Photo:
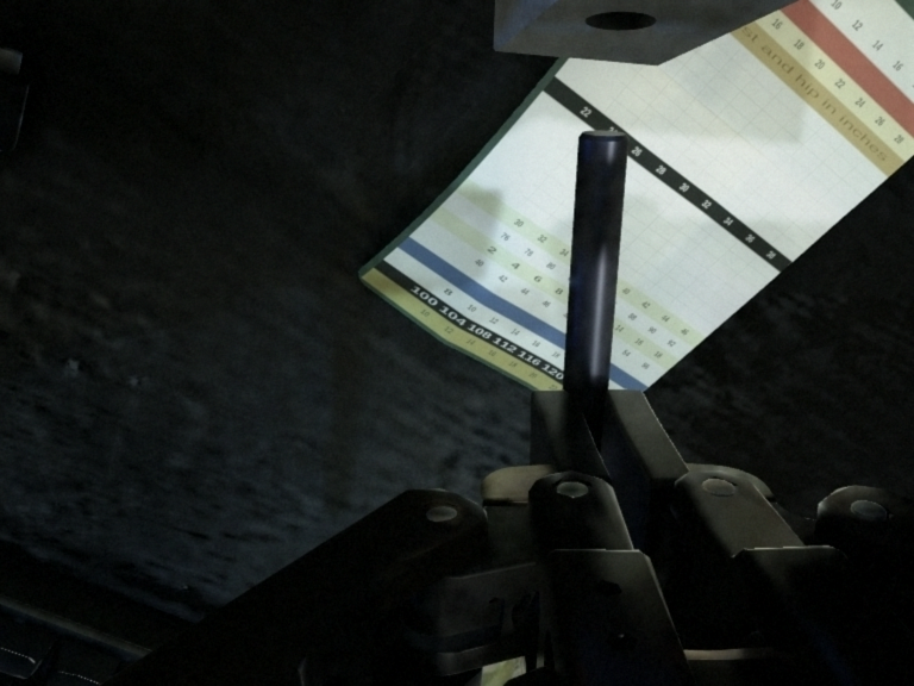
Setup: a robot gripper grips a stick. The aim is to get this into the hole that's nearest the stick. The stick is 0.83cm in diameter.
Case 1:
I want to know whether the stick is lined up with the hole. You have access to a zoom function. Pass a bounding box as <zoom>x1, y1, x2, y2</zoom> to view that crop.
<zoom>450, 0, 870, 420</zoom>
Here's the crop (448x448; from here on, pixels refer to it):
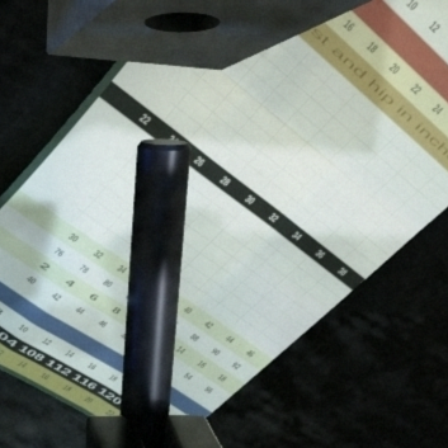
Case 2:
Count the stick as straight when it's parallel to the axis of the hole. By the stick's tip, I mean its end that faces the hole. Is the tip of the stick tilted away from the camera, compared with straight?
No
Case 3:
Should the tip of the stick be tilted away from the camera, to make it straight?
Yes
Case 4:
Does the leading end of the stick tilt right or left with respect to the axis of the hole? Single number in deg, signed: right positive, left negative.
1
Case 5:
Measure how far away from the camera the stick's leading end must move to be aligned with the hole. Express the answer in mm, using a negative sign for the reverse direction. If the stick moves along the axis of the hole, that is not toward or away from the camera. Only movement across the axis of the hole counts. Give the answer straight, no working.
-8.5
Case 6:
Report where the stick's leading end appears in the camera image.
(164, 141)
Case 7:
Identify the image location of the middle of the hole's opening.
(181, 22)
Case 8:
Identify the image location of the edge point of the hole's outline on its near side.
(182, 12)
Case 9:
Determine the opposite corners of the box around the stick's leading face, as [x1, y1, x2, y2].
[137, 138, 191, 145]
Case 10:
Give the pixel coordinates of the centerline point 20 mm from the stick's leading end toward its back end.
(155, 267)
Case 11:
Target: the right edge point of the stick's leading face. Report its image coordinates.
(191, 142)
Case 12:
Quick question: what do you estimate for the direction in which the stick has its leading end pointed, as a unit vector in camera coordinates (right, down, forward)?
[0.02, -0.94, -0.34]
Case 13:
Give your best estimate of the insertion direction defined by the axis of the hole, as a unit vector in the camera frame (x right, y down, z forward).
[0.04, -1.00, -0.08]
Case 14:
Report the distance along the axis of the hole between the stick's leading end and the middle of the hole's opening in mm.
15.8 mm
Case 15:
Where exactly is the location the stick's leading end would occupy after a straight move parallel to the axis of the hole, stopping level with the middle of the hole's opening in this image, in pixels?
(169, 37)
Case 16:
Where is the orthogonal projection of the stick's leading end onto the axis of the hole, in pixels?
(176, 133)
